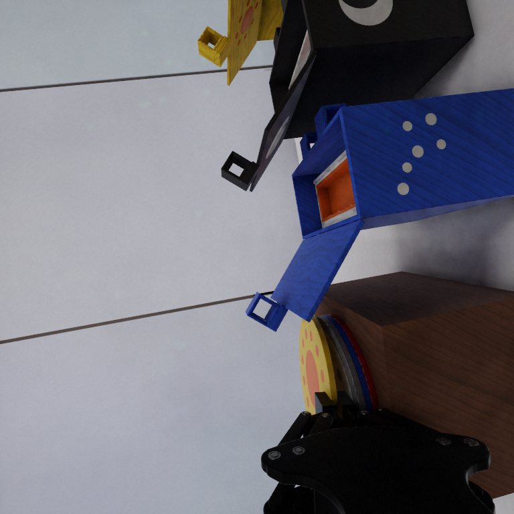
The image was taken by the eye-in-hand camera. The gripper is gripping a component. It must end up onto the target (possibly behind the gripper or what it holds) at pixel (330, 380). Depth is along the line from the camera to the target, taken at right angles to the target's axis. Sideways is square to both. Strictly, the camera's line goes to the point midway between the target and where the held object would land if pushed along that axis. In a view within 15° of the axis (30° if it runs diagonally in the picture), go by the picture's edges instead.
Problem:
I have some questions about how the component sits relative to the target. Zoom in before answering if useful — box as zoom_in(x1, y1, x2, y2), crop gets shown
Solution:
zoom_in(200, 204, 510, 514)
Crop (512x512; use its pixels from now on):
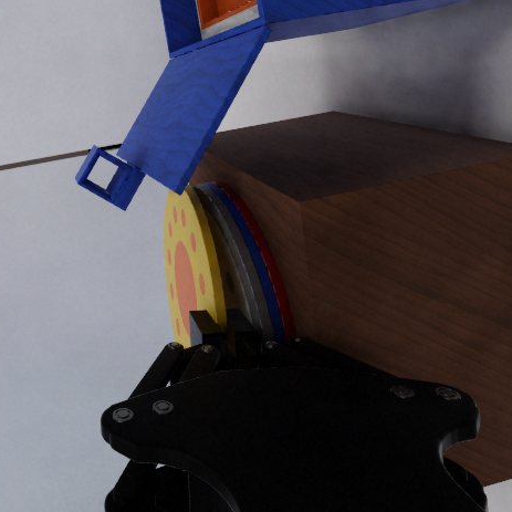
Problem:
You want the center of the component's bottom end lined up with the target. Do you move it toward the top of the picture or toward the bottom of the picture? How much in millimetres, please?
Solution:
3.7 mm down
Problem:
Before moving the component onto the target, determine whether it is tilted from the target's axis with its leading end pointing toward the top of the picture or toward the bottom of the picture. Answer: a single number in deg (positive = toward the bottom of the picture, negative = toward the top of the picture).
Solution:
8
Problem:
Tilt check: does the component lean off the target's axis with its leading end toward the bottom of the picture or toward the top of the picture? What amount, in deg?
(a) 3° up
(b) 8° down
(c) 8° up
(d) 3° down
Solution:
b
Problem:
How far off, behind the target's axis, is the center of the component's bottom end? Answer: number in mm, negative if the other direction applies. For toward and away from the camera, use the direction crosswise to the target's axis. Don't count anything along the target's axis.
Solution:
5.5
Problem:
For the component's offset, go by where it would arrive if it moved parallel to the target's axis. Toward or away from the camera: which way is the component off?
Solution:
Away from the camera
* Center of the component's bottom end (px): (193, 287)
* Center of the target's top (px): (215, 292)
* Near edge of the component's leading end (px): (222, 280)
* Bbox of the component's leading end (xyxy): [170, 182, 229, 410]
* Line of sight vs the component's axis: 77°
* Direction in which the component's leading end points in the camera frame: [1.00, -0.04, 0.06]
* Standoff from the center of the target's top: 7.5 mm
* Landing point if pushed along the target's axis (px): (209, 283)
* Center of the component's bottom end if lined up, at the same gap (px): (199, 295)
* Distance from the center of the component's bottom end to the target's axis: 6.6 mm
